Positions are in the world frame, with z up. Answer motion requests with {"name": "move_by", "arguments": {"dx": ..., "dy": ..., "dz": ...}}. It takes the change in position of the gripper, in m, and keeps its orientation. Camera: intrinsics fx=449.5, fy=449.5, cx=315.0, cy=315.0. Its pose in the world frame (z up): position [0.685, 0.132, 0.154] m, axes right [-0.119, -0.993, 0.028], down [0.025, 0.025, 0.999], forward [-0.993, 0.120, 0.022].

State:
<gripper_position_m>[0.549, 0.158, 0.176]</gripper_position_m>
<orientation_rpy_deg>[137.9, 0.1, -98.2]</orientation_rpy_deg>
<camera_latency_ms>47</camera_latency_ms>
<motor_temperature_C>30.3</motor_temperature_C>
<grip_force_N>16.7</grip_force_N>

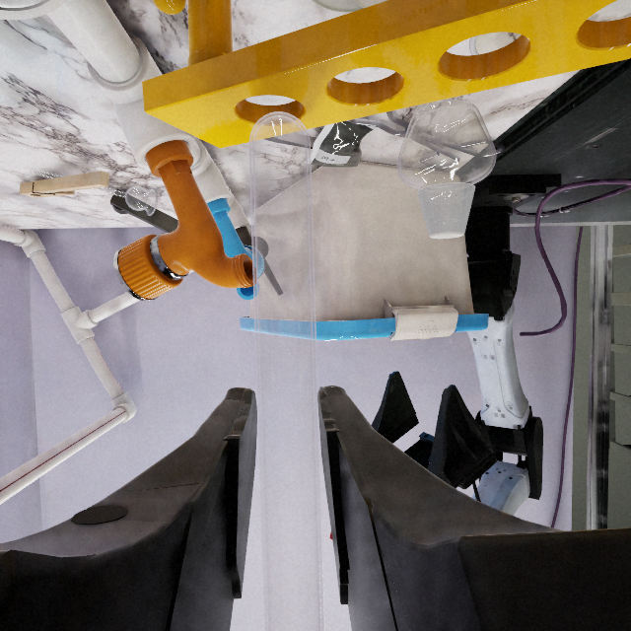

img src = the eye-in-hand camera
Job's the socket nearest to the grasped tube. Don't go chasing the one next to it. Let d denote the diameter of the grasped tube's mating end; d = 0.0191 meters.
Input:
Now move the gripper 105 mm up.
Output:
{"name": "move_by", "arguments": {"dx": 0.000, "dy": 0.000, "dz": 0.105}}
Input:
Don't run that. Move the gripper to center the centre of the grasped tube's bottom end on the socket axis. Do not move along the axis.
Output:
{"name": "move_by", "arguments": {"dx": 0.001, "dy": 0.003, "dz": 0.000}}
